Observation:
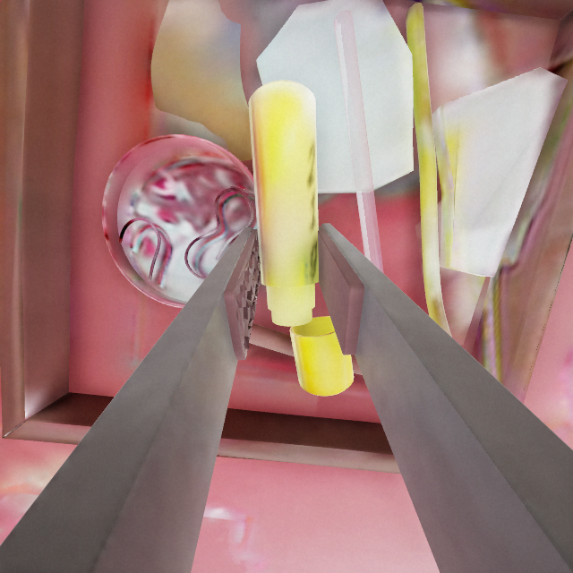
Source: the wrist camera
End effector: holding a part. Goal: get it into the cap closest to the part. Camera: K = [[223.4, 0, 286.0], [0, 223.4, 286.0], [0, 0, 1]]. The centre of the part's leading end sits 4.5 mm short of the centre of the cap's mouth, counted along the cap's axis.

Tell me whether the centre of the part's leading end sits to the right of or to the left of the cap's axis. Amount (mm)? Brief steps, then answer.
Leading end at [292, 319], cap at [317, 325]
Gap along the axis ≈ 4.5 mm
Pushed straight in, it lands at [293, 329]
Its miss has a component of 24.0 px to the left
Scale that way ≈ 2.33 px/mm
Offset = 24.0 / 2.33 = 10.3 mm
=> 10.3 mm left

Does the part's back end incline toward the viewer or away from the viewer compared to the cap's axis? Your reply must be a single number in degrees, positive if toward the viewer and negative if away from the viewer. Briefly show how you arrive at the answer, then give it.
If it were straight, the part would be seen about 72° from end-on
It's seen about 71° from end-on
Its back end leans 72 - 71 = 1° toward the viewer, so its leading end points away from the viewer
=> 1

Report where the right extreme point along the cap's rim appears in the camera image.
[342, 322]

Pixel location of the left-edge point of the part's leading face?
[272, 319]

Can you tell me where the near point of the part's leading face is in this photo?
[292, 326]

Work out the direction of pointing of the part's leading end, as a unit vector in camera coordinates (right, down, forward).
[0.05, 0.98, 0.19]

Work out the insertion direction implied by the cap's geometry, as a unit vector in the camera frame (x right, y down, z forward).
[0.17, 0.97, 0.17]

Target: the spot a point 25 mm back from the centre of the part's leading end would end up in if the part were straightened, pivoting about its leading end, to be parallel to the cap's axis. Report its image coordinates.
[281, 261]

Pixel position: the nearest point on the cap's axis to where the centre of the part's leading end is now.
[316, 315]
